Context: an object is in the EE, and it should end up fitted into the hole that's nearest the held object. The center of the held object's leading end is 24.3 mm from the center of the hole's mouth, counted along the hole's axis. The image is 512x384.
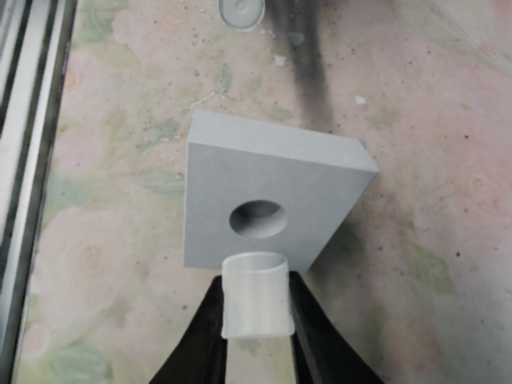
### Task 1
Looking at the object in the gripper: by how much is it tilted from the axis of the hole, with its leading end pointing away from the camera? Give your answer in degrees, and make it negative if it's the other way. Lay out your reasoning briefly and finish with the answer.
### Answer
If it were straight, the object would be seen about 60° from end-on
It's seen about 73° from end-on
Its back end leans 73 - 60 = 13° farther from the camera, so its leading end points closer to the camera
Final answer: -13

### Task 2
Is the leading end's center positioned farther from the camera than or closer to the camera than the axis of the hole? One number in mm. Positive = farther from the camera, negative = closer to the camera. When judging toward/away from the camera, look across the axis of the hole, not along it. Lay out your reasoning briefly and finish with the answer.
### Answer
Leading end at [254, 262], hole at [258, 220]
Gap along the axis ≈ 24.3 mm
Pushed straight in, it lands at [252, 216]
Its miss has a component of 5.0 px closer to the camera
Scale that way ≈ 1.36 px/mm
Offset = 5.0 / 1.36 = 3.7 mm
Final answer: -3.7

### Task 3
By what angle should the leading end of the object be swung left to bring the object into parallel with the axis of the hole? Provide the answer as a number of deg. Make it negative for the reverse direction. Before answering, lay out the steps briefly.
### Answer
Leading end at [254, 262]
20 mm back along its center line: [257, 318]
If it were straight, that would be at [257, 315]
The difference has a component of 0.7 px left
At about 2.9 px/mm, that's 0.7 / 2.9 = 0.2 mm
Its back end leans asin(0.2 / 20) = 1° that way, so its leading end points right
Final answer: 1

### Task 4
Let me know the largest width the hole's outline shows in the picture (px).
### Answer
59 px

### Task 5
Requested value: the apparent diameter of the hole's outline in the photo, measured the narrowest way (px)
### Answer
38 px

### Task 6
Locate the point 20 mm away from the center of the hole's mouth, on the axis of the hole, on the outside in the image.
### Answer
[261, 257]

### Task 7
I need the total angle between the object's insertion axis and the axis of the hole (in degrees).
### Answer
14°
